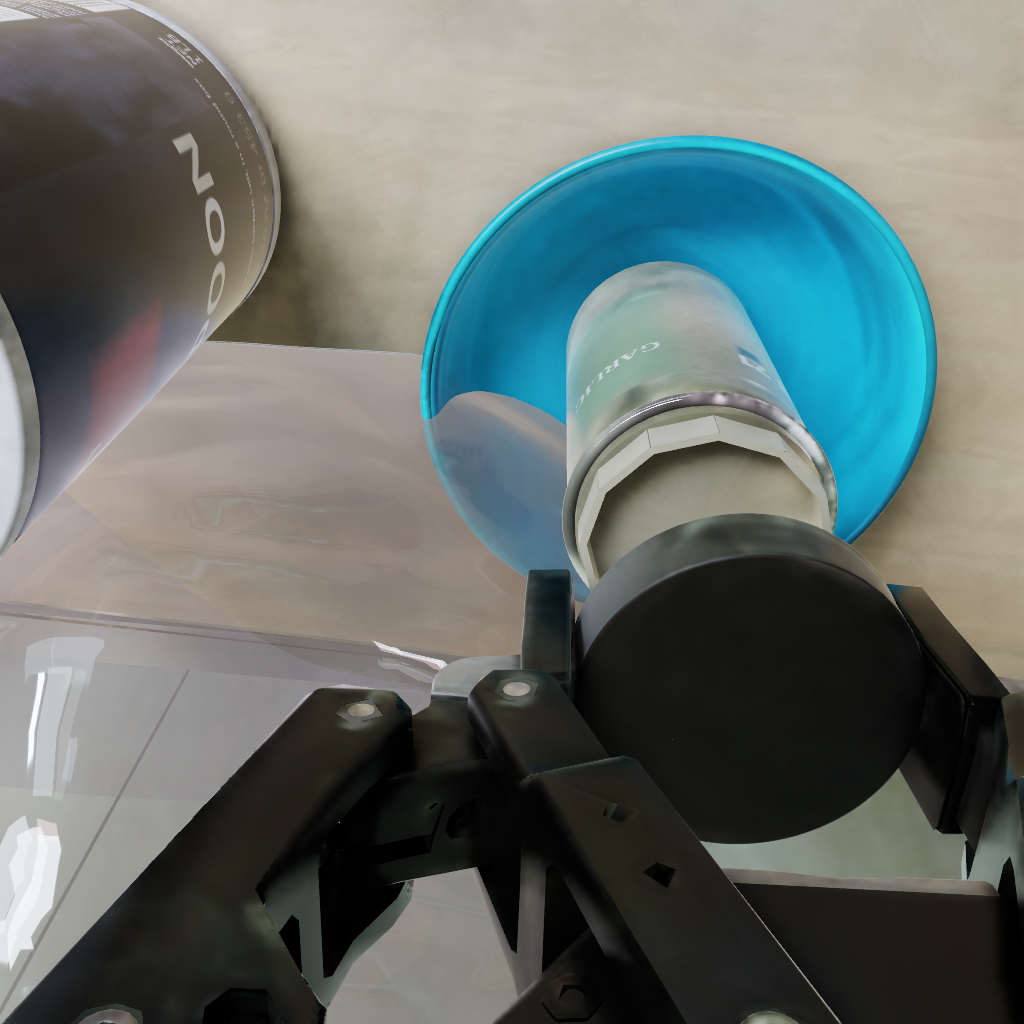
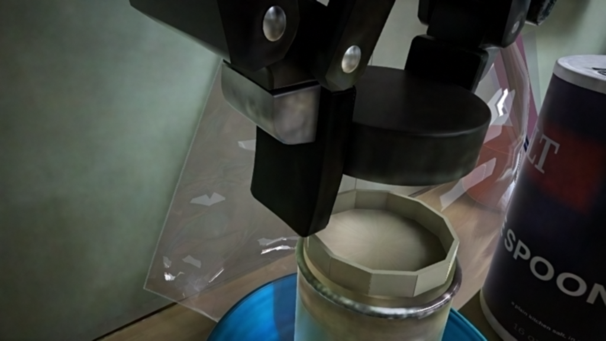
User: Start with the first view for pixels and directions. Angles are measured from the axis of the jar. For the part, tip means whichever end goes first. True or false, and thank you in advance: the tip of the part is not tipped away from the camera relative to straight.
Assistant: False
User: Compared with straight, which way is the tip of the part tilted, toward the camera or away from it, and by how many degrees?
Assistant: Away from the camera, 3.8°
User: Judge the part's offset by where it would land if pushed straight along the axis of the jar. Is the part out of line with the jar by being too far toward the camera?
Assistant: No
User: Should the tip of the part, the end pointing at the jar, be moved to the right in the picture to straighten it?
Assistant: Yes
